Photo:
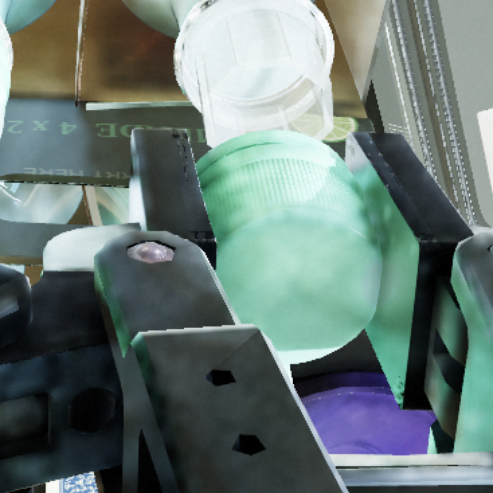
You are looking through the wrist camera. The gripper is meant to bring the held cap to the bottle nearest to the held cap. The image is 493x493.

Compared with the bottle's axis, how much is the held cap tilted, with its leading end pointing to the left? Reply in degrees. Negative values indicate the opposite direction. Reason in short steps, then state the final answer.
Leading end at (265, 206)
10 mm back along its center line: (276, 249)
If it were straight, that would be at (276, 252)
The difference has a component of 1.3 px to the right
At about 7.72 px/mm, that's 1.3 / 7.72 = 0.2 mm
Its rear end leans asin(0.2 / 10) = 1° that way, so its leading end points to the left
=> 1

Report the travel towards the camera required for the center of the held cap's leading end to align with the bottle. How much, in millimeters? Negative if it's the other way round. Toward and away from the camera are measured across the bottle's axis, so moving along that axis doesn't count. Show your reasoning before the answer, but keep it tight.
Leading end at (265, 206), bottle at (268, 114)
Gap along the axis ≈ 21.6 mm
Pushed straight on, it lands at (246, 121)
Its miss has a component of 1.9 px further from the camera
Scale that way ≈ 5.5 px/mm
Offset = 1.9 / 5.5 = 0.3 mm
=> 0.3

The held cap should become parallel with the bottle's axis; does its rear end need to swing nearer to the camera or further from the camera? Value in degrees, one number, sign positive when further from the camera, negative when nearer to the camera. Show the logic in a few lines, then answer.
Leading end at (265, 206)
10 mm back along its center line: (276, 249)
If it were straight, that would be at (276, 252)
The difference has a component of 1.8 px nearer to the camera
At about 5.98 px/mm, that's 1.8 / 5.98 = 0.3 mm
Its rear end leans asin(0.3 / 10) = 2° that way, so its leading end points further from the camera
=> 2

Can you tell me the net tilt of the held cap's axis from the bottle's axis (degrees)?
2 degrees

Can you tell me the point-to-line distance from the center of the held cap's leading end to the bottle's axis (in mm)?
3.5 mm
